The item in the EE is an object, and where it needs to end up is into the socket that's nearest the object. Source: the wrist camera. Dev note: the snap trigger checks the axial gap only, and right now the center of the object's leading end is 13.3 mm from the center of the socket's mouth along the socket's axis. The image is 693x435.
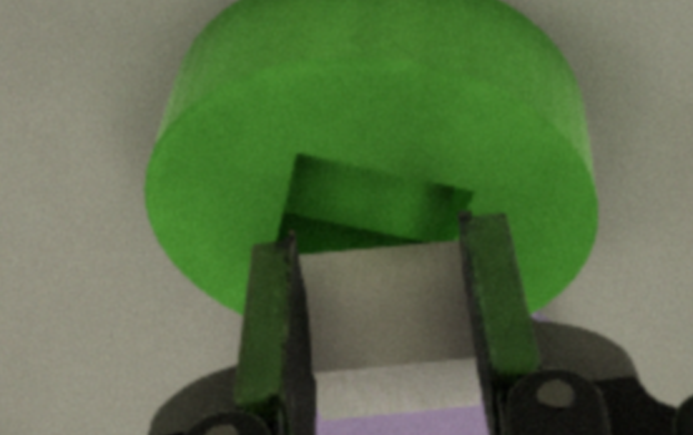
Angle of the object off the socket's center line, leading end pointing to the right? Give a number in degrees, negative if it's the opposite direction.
-9

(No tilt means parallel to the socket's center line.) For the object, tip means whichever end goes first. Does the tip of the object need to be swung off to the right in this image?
Yes.

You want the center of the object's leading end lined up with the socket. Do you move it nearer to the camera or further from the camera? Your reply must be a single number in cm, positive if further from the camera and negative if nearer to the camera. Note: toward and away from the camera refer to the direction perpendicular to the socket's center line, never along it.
+0.2

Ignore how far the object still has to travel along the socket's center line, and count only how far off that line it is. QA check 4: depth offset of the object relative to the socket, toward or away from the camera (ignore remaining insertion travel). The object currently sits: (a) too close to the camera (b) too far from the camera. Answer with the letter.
a

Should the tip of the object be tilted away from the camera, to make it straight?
Yes

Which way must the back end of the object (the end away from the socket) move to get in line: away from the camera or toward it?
Toward it

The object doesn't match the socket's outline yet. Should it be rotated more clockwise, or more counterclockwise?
It should be rotated more clockwise.

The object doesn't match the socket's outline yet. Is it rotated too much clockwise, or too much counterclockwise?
It's rotated too much counterclockwise.

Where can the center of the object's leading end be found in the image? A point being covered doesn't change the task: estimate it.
(385, 278)

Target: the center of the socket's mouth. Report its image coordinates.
(368, 226)

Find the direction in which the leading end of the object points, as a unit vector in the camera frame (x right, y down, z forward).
[-0.09, -0.79, 0.60]

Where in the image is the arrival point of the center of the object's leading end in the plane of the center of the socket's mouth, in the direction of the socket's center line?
(388, 220)

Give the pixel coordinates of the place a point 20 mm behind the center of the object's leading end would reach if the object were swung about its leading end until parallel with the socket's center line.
(378, 378)
